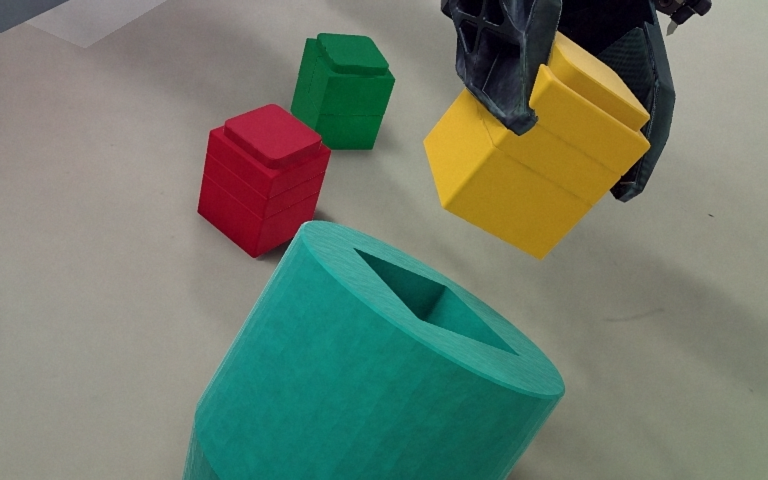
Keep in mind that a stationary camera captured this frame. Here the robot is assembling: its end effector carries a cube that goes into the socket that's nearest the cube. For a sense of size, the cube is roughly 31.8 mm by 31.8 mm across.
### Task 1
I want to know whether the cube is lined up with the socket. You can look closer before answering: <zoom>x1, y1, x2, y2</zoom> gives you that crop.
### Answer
<zoom>270, 0, 690, 420</zoom>
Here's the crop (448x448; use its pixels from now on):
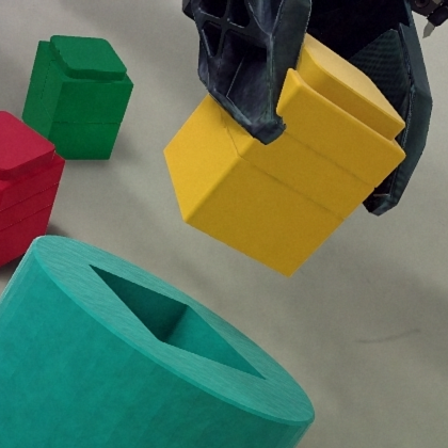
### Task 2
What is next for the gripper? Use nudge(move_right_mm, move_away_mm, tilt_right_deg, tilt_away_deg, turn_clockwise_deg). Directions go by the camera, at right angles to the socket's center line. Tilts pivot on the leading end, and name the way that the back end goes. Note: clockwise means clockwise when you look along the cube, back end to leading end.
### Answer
nudge(3.9, -22.6, -8, 16, -13)
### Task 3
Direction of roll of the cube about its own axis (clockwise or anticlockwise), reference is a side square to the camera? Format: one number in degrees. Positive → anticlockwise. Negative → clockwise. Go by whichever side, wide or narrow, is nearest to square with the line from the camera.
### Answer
31.3
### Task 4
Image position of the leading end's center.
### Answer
(224, 212)
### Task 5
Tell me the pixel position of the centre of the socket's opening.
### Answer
(175, 320)
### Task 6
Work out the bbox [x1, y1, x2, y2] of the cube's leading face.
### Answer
[162, 149, 290, 278]
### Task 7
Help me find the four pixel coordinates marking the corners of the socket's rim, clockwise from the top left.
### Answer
(87, 263), (189, 305), (267, 380), (158, 340)
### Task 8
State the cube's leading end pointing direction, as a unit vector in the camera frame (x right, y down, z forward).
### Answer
[-0.56, 0.69, 0.45]
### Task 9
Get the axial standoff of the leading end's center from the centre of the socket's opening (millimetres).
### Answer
24.3 mm
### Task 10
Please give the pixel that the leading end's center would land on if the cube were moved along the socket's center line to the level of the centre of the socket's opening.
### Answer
(171, 295)
